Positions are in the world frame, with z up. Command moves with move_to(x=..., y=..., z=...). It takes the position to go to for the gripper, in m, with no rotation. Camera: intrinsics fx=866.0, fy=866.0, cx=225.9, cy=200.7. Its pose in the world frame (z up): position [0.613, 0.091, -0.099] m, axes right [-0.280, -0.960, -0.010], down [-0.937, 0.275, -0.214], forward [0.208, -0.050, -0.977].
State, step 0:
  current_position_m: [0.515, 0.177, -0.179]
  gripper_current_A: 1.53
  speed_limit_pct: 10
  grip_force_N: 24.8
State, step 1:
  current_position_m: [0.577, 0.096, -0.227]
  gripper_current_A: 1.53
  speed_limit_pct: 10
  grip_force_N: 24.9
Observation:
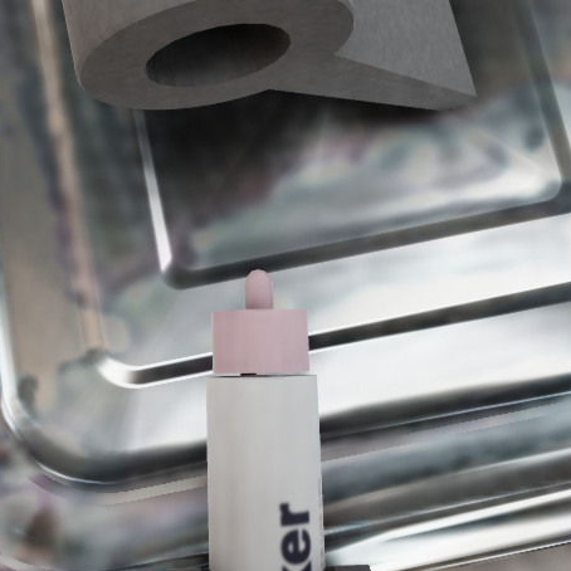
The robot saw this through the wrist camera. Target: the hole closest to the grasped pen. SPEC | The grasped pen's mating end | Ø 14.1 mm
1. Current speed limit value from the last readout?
10%

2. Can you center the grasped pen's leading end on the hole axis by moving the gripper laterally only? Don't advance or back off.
move_to(x=0.577, y=0.096, z=-0.206)

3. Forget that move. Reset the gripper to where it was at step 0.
move_to(x=0.515, y=0.177, z=-0.179)
